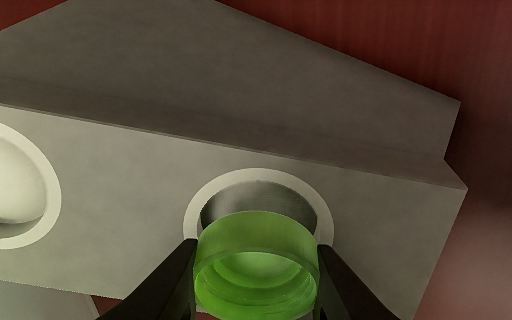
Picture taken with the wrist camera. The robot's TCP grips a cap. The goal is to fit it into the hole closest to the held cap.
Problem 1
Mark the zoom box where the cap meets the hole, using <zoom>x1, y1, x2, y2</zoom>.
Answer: <zoom>90, 80, 330, 320</zoom>
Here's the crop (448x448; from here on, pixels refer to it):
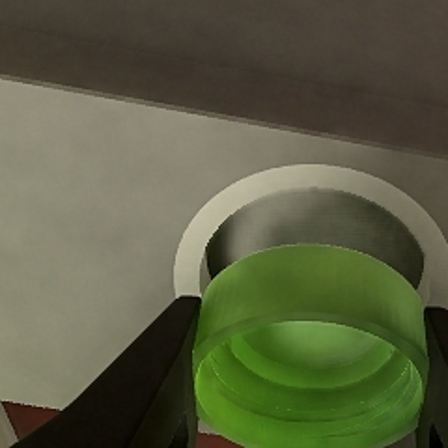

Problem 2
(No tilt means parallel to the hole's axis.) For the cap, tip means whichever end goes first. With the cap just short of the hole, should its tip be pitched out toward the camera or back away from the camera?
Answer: Back away from the camera

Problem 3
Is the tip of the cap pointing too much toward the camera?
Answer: Yes

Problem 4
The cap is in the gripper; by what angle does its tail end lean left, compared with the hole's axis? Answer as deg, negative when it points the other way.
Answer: 0.2

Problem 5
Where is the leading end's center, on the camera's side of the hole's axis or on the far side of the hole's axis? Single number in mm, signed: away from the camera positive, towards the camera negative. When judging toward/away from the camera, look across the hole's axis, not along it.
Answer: 1.7

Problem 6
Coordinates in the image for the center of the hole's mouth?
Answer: (314, 286)

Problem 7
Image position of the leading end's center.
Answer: (312, 315)

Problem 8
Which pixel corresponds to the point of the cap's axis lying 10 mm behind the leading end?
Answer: (310, 376)

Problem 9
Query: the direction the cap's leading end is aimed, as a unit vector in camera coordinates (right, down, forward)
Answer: [0.02, -0.62, 0.78]

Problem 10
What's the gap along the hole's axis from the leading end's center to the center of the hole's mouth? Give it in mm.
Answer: 4.4 mm

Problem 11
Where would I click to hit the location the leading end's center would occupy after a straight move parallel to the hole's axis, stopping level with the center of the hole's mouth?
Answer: (312, 296)
